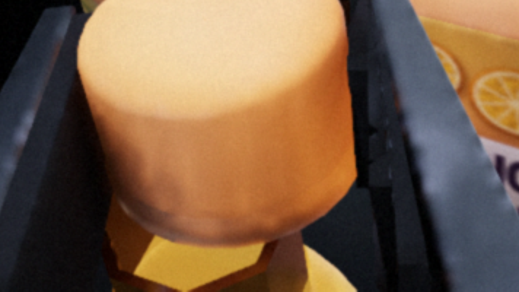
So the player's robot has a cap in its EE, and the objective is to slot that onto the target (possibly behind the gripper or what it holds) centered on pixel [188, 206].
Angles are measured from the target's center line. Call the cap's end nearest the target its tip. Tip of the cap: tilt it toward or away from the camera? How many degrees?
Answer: Away, 5°

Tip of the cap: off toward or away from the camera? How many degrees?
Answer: Toward, 5°

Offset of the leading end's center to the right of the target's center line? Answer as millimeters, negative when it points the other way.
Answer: 7.0

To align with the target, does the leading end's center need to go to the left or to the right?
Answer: Left

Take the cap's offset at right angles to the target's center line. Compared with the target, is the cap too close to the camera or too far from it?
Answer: Too far

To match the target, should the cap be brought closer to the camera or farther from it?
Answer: Closer
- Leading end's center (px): (233, 146)
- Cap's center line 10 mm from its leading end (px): (219, 83)
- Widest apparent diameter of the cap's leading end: 257 px
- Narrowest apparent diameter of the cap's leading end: 179 px
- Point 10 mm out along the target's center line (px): (173, 152)
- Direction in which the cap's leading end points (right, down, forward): [0.22, 0.83, 0.52]

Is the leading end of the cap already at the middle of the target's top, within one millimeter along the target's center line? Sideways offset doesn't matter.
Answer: No
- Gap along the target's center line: 5.8 mm
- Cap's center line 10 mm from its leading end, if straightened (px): (220, 88)
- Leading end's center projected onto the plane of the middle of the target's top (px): (240, 177)
